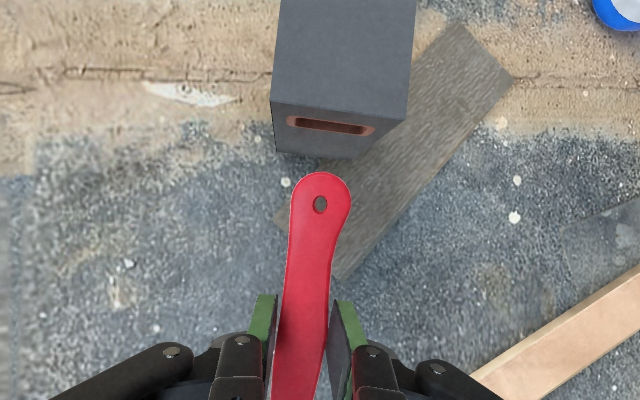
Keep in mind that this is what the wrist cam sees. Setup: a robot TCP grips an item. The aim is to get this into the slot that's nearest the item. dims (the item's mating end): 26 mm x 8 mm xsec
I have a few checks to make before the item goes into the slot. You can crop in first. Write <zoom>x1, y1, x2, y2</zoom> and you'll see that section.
<zoom>180, 50, 510, 380</zoom>
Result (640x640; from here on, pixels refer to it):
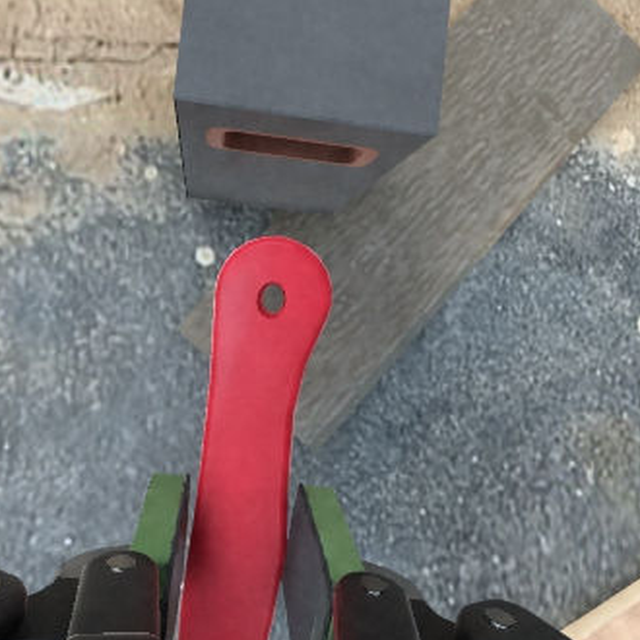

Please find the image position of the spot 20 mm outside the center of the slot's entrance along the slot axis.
(281, 235)

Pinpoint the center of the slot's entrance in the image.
(290, 148)

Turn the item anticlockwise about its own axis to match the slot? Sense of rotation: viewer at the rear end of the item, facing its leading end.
no

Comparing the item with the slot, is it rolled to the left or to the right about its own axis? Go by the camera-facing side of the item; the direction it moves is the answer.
left

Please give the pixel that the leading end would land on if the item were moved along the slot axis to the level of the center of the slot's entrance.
(292, 145)

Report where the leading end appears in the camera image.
(282, 236)

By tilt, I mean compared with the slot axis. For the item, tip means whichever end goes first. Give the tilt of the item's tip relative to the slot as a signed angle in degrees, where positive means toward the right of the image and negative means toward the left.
+2°

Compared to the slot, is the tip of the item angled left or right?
Right.

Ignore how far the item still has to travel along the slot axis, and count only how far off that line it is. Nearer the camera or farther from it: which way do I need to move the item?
Farther from it.

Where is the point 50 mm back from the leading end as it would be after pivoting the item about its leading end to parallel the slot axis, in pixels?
(258, 464)

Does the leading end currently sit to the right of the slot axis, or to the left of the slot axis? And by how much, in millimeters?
0 mm

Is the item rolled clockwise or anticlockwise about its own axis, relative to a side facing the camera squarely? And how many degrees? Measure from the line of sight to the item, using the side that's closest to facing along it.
anticlockwise, 6 deg

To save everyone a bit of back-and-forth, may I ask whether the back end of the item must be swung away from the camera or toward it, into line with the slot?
Toward

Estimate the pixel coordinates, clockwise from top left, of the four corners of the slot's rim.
(222, 129), (366, 149), (351, 165), (220, 147)

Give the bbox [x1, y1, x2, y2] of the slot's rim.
[220, 129, 366, 165]

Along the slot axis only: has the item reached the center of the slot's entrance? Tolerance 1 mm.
no

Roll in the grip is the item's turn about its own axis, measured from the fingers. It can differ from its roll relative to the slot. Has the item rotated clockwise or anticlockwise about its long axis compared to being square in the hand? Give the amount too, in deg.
anticlockwise, 10 deg
